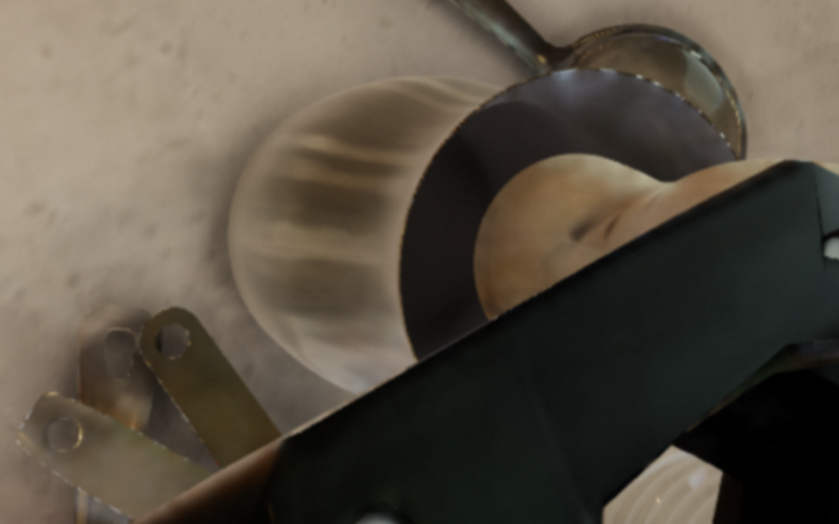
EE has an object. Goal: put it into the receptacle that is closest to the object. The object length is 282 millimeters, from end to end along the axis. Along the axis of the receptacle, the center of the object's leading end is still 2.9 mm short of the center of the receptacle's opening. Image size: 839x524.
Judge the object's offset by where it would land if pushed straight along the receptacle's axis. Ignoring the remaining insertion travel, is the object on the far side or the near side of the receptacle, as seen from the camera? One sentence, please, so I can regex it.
It is on the near side.

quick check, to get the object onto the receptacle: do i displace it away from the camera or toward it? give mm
away from the camera, 5 mm

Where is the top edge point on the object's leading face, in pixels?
(589, 156)

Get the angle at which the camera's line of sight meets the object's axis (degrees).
18°

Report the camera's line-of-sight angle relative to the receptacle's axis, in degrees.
24°

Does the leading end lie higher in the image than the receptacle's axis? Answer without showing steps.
yes

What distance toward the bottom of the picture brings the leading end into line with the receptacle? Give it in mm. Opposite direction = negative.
1

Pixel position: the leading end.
(574, 261)

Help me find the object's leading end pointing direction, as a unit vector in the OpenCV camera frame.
[-0.29, 0.09, 0.95]

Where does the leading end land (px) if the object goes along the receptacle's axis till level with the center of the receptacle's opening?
(568, 260)

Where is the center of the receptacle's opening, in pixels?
(589, 266)

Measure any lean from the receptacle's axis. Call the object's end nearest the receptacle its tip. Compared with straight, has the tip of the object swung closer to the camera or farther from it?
farther
